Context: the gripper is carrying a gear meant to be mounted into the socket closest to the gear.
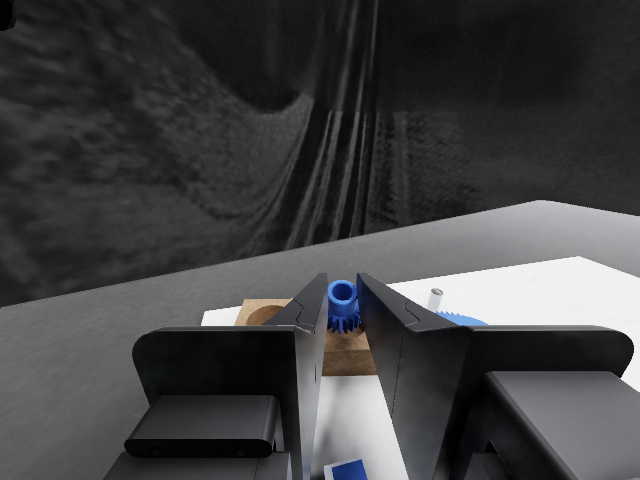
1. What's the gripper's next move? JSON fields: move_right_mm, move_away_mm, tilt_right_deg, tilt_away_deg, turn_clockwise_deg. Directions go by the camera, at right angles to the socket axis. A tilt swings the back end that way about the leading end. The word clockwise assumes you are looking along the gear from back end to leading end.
{"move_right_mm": 1.9, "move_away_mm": -0.3, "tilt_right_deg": 0, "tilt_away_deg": 15, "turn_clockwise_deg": 0}
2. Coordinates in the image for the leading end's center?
(340, 315)
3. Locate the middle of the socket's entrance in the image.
(343, 320)
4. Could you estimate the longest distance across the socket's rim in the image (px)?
47
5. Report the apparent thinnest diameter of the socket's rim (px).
33
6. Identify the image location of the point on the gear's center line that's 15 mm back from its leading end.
(341, 298)
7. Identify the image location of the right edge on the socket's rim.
(367, 323)
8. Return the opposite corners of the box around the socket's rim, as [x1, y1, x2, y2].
[320, 304, 366, 338]
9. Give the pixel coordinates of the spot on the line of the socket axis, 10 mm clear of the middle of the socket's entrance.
(345, 305)
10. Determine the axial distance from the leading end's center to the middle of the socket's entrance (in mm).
2.9
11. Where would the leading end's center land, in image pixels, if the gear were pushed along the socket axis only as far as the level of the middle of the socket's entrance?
(340, 319)
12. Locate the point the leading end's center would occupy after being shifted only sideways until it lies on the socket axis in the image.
(344, 315)
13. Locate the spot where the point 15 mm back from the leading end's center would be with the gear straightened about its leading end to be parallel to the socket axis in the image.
(342, 293)
